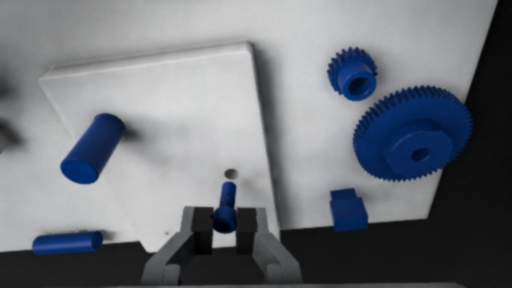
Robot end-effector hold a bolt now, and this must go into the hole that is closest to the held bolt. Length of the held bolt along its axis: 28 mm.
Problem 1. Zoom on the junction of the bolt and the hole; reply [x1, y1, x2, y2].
[160, 140, 260, 240]
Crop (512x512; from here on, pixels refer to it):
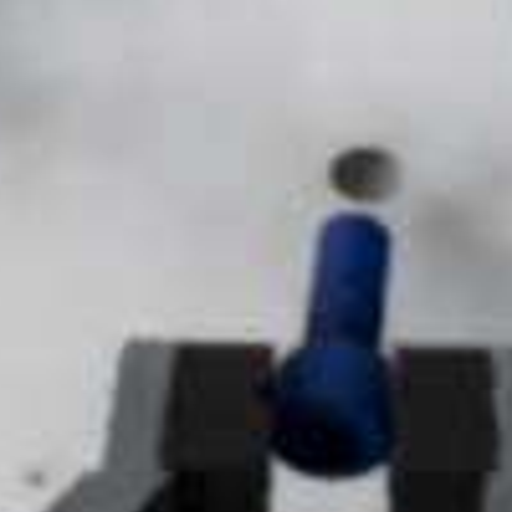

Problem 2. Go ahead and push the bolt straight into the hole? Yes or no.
No. Move the bolt 1 mm right and 2 mm farther from the camera. Then guide it straight in.

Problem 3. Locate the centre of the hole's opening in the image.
[368, 177]

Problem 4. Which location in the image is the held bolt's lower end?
[355, 236]

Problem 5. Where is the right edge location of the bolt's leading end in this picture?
[391, 239]

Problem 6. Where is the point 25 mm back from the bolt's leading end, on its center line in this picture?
[332, 415]

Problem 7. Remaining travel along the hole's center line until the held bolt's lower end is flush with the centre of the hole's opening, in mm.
11 mm

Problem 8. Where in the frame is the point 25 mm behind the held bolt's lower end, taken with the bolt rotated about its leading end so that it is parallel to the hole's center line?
[336, 418]

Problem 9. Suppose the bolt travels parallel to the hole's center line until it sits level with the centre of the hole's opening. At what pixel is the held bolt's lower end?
[363, 166]
